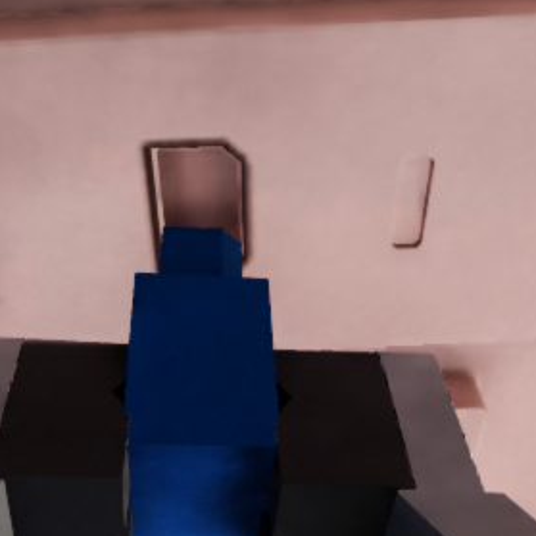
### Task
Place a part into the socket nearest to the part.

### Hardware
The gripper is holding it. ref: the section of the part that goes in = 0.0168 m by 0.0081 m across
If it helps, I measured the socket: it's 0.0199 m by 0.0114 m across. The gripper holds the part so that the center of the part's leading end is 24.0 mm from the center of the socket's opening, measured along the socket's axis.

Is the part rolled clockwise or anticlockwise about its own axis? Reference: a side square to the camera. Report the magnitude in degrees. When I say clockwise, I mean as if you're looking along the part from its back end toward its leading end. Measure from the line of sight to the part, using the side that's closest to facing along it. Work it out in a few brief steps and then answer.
Across its leading end, its midline runs from (162, 283) to (237, 286)
Square to the camera, that would run from (162, 284) to (237, 285)
So it's rolled about 1° clockwise
So: 1° clockwise

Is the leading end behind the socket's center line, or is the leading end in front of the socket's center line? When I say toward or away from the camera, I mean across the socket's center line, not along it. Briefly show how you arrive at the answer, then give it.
Leading end at (200, 284), socket at (200, 214)
Gap along the axis ≈ 24.0 mm
Pushed straight in, it lands at (197, 170)
Its miss has a component of 44.1 px toward the viewer
Scale that way ≈ 6.62 px/mm
Offset = 44.1 / 6.62 = 6.7 mm
So: in front

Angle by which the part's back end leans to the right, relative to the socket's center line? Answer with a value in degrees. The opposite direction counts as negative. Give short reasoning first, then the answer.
Leading end at (200, 284)
20 mm back along its center line: (197, 451)
If it were straight, that would be at (204, 427)
The difference has a component of 8.0 px to the left
At about 11.45 px/mm, that's 8.0 / 11.45 = 0.7 mm
Its back end leans asin(0.7 / 20) = 2° that way, so its leading end points to the right
So: -2

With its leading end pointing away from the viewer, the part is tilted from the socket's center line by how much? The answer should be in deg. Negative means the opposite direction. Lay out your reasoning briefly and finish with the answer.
If it were straight, the part would be seen about 38° from end-on
It's seen about 48° from end-on
Its back end leans 48 - 38 = 10° away from the viewer, so its leading end points toward the viewer
So: -10

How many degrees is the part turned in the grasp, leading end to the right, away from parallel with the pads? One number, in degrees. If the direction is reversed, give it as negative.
0

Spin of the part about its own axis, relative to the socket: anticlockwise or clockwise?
clockwise

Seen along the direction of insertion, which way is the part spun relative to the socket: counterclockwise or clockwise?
It's spun clockwise.

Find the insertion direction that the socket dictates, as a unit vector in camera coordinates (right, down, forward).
[-0.03, -0.64, 0.77]
